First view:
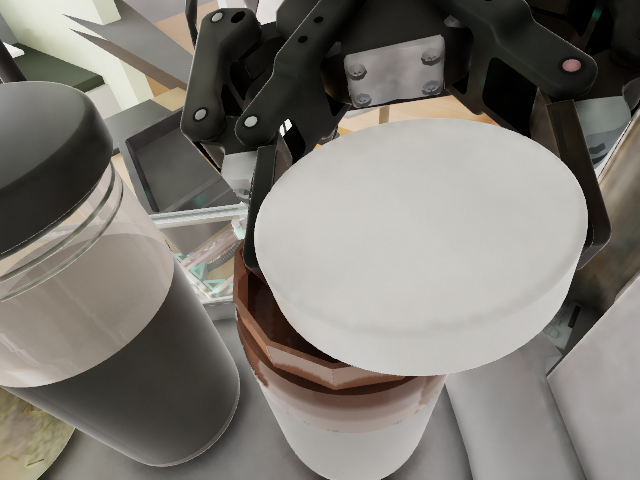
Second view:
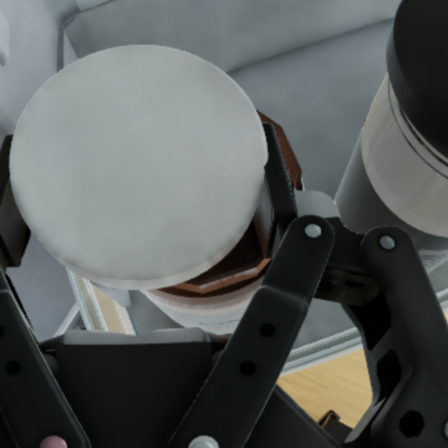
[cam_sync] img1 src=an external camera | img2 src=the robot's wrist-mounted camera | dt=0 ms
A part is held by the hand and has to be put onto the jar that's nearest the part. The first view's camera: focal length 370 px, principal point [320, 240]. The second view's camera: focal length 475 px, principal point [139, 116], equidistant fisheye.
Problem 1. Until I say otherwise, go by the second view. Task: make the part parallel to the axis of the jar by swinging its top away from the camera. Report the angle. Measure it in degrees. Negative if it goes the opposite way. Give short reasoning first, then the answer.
If it were straight, the part would be seen about 28° from end-on
It's seen about 24° from end-on
Its top leans 28 - 24 = 4° nearer to the camera, so its bottom points further from the camera
Answer: 4

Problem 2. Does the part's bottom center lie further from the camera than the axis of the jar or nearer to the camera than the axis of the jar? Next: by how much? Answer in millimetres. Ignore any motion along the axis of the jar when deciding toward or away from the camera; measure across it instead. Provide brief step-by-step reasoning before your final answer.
The second view: bottom at [139, 169], jar at [196, 180]
The first view: bottom at [405, 241], jar at [344, 257]
Let g be the gap along the axis, d the offset away from the second view's camera, and s the offset to the right in the second view
s ≈ -15.3 mm
In the second view it looks 7.6 mm out along the axis: 0.42 g + 0.9 d + 0.11 s = 7.6
In the first view it looks 3.4 mm out along the axis: 0.64 g - 0.75 d - 0.15 s = 3.4
Solving: g = 8.9 mm, d = 6.1 mm
Answer: 6.1 mm further

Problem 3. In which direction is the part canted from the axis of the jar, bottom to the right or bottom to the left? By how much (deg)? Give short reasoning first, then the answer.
Bottom at [139, 169]
10 mm back along its center line: [137, 155]
If it were straight, that would be at [132, 155]
The difference has a component of 4.9 px to the right
At about 3.48 px/mm, that's 4.9 / 3.48 = 1.4 mm
Its top leans asin(1.4 / 10) = 8° that way, so its bottom points to the left
Answer: 8° left
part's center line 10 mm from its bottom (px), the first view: [403, 213]
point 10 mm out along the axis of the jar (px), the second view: [193, 167]
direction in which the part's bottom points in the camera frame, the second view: [0.05, 0.50, 0.86]
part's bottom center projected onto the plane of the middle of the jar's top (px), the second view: [145, 181]
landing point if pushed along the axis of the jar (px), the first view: [402, 263]
